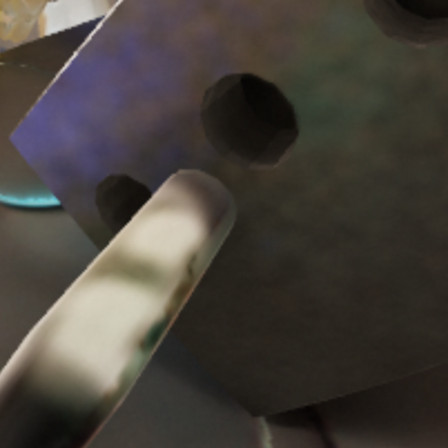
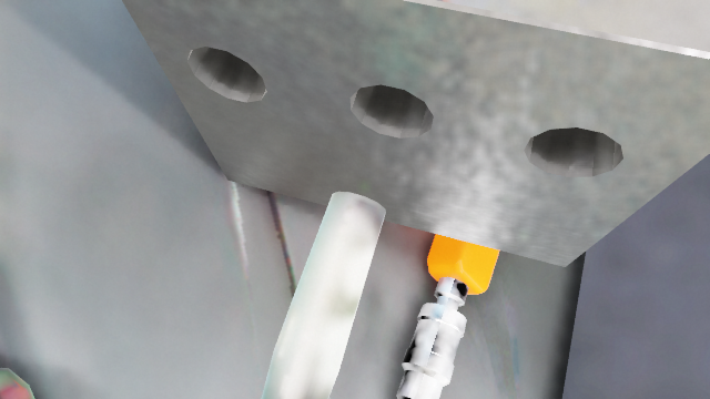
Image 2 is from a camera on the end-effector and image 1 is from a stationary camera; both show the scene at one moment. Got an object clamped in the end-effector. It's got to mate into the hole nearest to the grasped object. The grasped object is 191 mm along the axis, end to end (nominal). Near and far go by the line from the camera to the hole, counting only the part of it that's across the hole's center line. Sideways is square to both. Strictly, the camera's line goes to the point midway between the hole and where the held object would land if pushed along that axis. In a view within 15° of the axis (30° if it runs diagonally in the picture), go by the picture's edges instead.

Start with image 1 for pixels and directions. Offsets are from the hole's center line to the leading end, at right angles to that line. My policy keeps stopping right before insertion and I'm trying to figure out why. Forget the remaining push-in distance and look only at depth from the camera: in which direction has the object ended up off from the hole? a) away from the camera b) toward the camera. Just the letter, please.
a

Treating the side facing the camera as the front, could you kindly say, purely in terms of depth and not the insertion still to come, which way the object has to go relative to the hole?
Toward the front

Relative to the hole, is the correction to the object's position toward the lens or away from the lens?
Toward the lens

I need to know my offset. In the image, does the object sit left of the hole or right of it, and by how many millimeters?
Right of it, 3.1 mm

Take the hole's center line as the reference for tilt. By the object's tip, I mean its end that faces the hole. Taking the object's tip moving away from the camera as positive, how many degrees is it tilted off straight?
-3°

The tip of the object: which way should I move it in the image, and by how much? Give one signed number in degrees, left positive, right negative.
-4°

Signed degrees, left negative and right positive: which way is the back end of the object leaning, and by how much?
+4°
